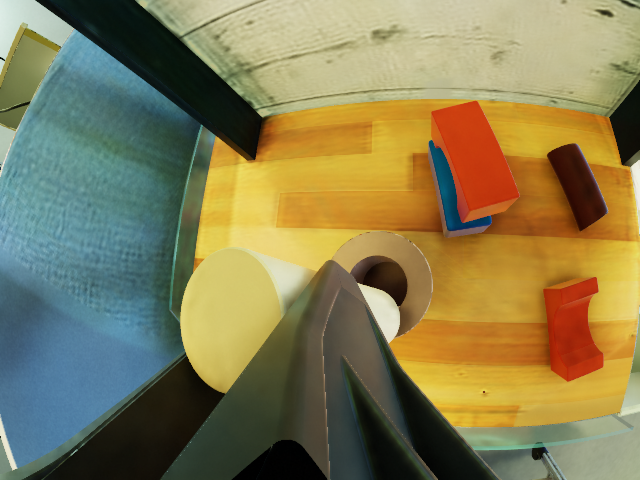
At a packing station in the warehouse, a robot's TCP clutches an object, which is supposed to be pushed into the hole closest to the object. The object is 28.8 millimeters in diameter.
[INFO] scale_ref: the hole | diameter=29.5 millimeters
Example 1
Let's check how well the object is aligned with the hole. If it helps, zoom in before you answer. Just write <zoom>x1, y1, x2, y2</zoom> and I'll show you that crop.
<zoom>170, 170, 450, 450</zoom>
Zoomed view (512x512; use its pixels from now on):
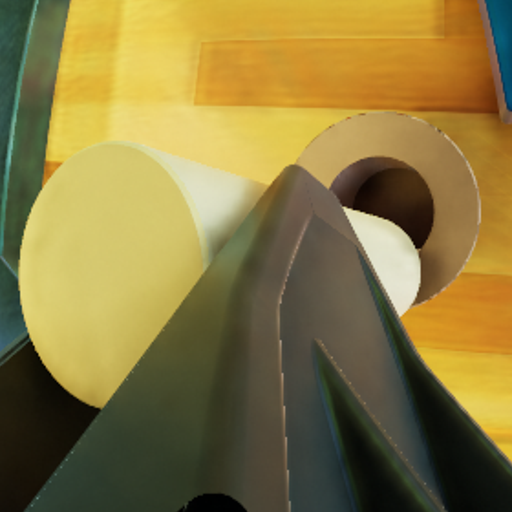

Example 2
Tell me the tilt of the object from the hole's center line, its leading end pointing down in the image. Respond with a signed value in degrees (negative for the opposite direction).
6

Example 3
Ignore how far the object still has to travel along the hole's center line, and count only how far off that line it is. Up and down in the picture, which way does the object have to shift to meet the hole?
Up

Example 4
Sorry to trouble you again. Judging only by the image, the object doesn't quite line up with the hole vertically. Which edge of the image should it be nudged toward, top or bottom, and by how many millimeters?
Top, 15 mm

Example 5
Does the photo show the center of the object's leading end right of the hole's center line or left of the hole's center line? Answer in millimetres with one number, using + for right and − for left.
-2

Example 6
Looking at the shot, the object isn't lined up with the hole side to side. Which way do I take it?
Right
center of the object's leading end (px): (365, 273)
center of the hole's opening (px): (377, 212)
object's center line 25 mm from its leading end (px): (328, 274)
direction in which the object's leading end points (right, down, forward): [0.46, 0.24, 0.85]
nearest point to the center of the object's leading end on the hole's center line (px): (374, 212)
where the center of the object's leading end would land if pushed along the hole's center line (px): (369, 270)
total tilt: 9°
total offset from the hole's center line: 15 mm
